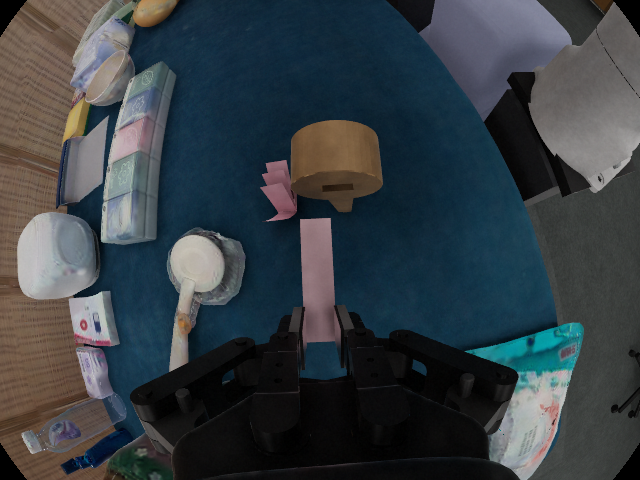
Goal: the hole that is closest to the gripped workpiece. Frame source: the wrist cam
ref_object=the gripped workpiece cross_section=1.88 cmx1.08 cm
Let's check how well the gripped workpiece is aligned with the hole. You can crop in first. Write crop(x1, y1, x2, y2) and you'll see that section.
crop(200, 110, 430, 340)
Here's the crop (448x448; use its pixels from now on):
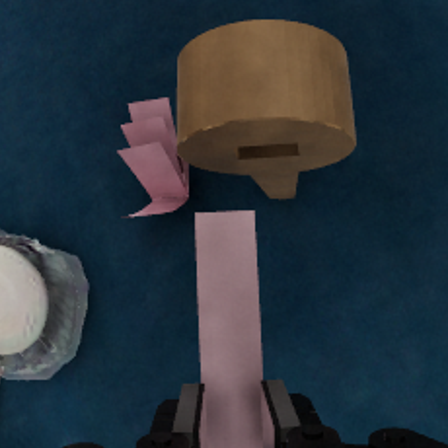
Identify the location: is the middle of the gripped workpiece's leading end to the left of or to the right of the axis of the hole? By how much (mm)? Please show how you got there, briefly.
Leading end at (224, 216), hole at (266, 151)
Gap along the axis ≈ 24.5 mm
Pushed straight in, it lands at (223, 144)
Its miss has a component of 43.4 px left
Scale that way ≈ 2.9 px/mm
Offset = 43.4 / 2.9 = 15.0 mm
Answer: left, 15.0 mm
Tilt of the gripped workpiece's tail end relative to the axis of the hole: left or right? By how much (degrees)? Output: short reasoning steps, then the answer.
Leading end at (224, 216)
50 mm back along its center line: (231, 371)
If it were straight, that would be at (229, 370)
The difference has a component of 3.1 px right
At about 3.15 px/mm, that's 3.1 / 3.15 = 1.0 mm
Its tail end leans asin(1.0 / 50) = 1° that way, so its leading end points left
Answer: right, 1 degree
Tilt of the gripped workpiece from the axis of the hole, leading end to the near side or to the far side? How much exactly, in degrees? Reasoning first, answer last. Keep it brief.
If it were straight, the gripped workpiece would be seen about 79° from end-on
It's seen about 75° from end-on
Its tail end leans 79 - 75 = 4° to the near side, so its leading end points to the far side
Answer: far side, 4 degrees
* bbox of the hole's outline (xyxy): [232, 143, 299, 159]
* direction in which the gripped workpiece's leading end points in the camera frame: [-0.05, -0.98, 0.19]
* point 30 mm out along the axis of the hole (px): (270, 235)
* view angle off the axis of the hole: 72 degrees
